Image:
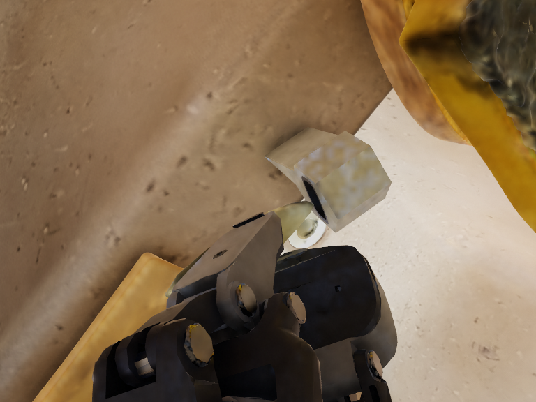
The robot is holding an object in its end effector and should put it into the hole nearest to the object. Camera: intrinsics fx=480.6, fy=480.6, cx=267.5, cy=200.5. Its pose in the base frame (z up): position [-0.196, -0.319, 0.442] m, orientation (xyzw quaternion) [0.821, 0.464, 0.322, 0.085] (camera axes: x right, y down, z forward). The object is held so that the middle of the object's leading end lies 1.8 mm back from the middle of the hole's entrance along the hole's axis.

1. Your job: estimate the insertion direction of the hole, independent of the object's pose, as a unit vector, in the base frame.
[0.00, 1.00, 0.00]
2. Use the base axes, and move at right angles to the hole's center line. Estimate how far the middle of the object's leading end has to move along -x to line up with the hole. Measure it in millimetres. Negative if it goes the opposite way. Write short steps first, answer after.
Move down in the image ≈ -0.4 mm, along [0.75, 0.00, 0.66]
Move farther from the camera ≈ 2.4 mm, along [0.66, 0.00, -0.75]
x: -0.4 × 0.75 + 2.4 × 0.66 = 1.3 mm
Answer: -1.3
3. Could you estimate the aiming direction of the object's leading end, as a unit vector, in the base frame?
[0.00, 1.00, 0.02]
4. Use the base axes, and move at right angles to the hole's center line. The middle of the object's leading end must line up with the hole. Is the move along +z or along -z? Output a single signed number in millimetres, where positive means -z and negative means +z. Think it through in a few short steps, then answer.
Move down in the image ≈ -0.4 mm, along [0.75, 0.00, 0.66]
Move farther from the camera ≈ 2.4 mm, along [0.66, 0.00, -0.75]
z: -0.4 × 0.66 + 2.4 × -0.75 = -2.1 mm
Answer: 2.1
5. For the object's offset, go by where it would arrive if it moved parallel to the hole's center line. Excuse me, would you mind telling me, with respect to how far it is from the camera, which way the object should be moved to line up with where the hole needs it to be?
Farther from the camera
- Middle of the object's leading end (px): [312, 202]
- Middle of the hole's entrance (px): [314, 199]
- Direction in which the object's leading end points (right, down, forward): [0.82, -0.55, 0.15]
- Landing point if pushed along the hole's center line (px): [316, 199]
